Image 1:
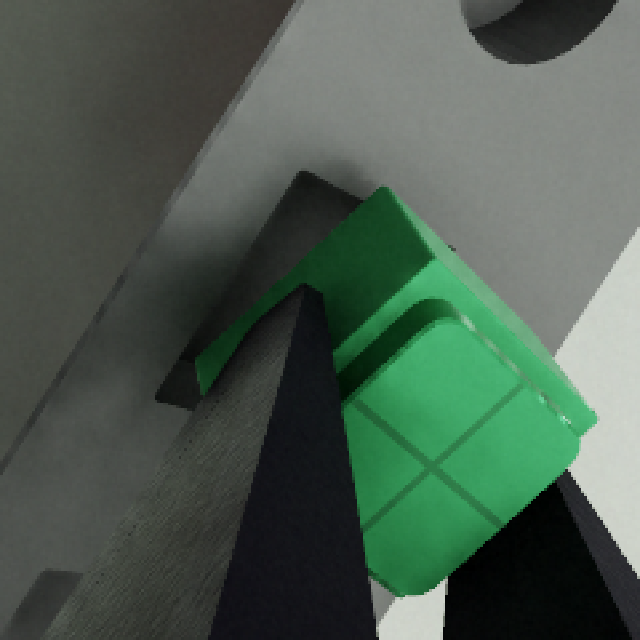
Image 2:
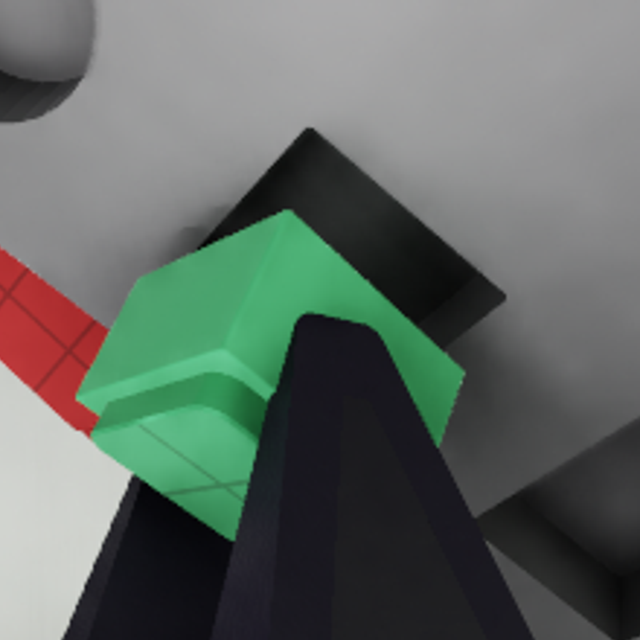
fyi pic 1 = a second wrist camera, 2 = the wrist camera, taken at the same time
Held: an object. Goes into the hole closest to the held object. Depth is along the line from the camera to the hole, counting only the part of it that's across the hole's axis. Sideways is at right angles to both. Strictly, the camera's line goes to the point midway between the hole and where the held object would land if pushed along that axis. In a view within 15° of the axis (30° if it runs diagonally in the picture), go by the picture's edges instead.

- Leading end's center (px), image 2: (295, 324)
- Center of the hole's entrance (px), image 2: (327, 291)
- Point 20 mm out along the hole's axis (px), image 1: (406, 407)
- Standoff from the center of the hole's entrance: 10 mm
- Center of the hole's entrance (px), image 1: (315, 318)
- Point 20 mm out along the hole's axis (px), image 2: (290, 380)

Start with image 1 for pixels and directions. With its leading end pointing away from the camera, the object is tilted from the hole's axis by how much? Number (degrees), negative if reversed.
+18

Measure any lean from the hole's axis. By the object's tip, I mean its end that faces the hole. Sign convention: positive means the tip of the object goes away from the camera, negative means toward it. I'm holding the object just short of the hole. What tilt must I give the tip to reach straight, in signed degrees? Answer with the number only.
-18
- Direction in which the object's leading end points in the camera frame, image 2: [0.36, -0.81, 0.47]
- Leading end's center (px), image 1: (370, 346)
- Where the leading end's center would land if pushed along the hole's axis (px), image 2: (314, 280)

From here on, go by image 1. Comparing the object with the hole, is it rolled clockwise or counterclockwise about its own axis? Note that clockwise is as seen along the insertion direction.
Clockwise
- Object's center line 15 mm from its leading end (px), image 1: (406, 417)
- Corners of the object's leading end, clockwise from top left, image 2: (136, 278), (288, 207), (467, 373), (299, 410)
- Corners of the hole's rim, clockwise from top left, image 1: (300, 167), (456, 249), (328, 446), (151, 399)

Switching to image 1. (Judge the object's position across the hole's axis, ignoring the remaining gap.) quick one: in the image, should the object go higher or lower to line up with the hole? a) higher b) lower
b

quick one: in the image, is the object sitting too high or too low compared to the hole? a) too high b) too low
a

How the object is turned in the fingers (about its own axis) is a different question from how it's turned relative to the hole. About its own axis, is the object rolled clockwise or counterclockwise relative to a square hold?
Clockwise
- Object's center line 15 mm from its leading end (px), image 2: (251, 421)
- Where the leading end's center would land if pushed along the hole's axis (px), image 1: (325, 303)

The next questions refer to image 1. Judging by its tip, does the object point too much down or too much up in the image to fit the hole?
up

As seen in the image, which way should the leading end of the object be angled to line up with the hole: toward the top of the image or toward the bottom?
bottom

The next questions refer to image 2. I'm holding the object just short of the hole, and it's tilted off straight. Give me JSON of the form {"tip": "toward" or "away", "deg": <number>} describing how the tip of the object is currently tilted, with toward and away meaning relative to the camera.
{"tip": "toward", "deg": 21}

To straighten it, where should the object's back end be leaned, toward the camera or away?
It should be leaned toward the camera.
